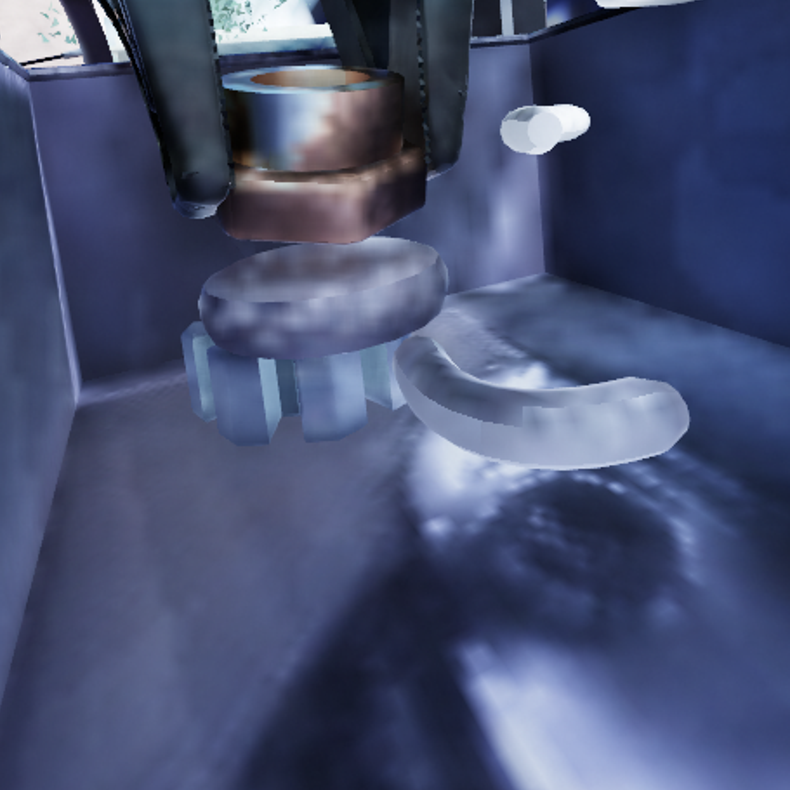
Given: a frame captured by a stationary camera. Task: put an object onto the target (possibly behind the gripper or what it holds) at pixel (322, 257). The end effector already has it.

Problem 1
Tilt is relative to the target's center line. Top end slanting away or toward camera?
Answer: toward
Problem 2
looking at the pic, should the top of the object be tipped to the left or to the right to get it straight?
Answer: left
